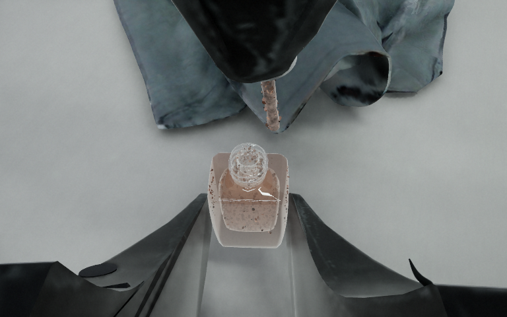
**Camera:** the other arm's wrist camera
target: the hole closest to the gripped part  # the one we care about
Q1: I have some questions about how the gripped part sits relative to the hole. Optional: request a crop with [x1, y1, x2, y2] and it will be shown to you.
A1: [220, 60, 340, 180]
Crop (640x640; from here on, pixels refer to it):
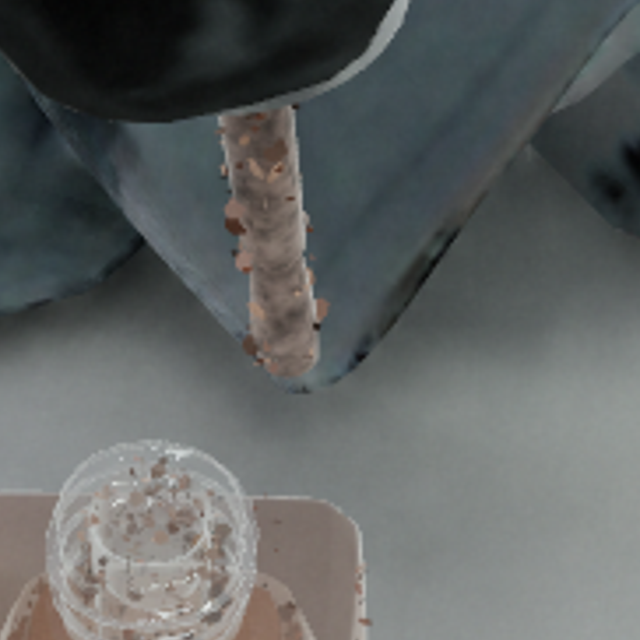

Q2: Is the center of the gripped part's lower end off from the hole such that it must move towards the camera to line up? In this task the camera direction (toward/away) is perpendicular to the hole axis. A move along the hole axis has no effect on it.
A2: Yes

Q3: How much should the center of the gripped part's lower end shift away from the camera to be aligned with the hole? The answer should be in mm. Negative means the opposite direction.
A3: -5

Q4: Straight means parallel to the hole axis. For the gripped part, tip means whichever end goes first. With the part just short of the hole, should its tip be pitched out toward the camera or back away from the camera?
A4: Out toward the camera

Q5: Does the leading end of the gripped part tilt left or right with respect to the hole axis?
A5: Right

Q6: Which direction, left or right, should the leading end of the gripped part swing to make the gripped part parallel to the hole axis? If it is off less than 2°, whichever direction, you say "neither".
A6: Left

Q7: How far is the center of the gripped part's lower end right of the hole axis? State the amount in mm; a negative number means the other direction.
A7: 7

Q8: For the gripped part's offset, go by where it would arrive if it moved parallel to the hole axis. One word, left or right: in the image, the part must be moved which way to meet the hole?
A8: left
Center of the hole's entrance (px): (150, 512)
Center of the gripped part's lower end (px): (283, 359)
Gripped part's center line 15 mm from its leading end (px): (255, 161)
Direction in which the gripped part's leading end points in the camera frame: [0.13, 0.56, 0.82]
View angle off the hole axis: 36°
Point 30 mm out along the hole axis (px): (145, 100)
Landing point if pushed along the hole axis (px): (277, 442)
